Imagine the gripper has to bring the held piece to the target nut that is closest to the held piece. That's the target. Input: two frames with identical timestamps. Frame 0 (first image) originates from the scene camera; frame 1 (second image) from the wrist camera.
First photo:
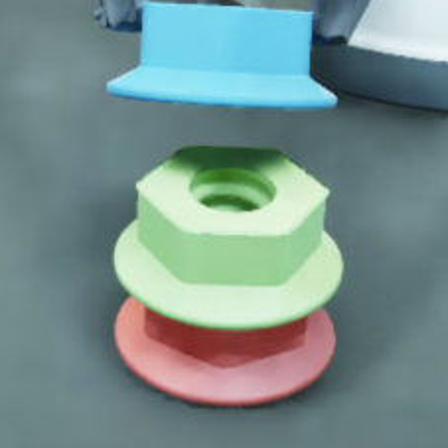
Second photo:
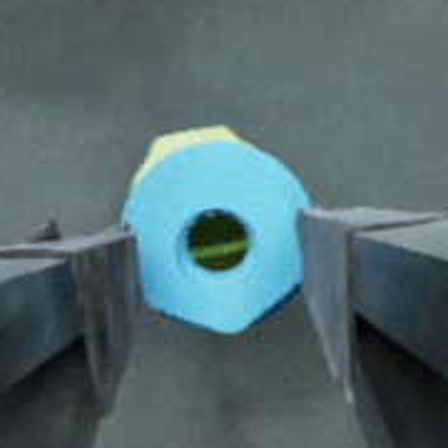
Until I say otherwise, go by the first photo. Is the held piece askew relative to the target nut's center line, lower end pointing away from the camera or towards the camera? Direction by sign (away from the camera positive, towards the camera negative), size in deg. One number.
-23
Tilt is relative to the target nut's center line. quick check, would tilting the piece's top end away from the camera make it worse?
yes
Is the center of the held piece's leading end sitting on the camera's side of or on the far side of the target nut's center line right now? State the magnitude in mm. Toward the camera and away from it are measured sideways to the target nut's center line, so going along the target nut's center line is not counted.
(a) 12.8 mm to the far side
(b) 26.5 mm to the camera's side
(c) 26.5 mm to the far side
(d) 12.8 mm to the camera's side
a
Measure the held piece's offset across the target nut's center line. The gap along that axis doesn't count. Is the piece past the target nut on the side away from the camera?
Yes
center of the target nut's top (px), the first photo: (232, 187)
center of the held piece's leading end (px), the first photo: (221, 100)
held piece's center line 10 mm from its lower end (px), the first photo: (225, 32)
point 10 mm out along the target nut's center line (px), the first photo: (236, 125)
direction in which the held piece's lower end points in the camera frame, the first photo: [-0.06, 0.98, 0.20]
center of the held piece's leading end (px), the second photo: (218, 237)
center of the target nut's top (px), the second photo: (200, 186)
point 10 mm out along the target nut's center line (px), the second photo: (195, 168)
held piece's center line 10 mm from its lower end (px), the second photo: (217, 246)
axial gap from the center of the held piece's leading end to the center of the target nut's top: 7.5 mm
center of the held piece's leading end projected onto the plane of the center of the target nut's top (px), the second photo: (220, 247)
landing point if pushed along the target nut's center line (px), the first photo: (218, 144)
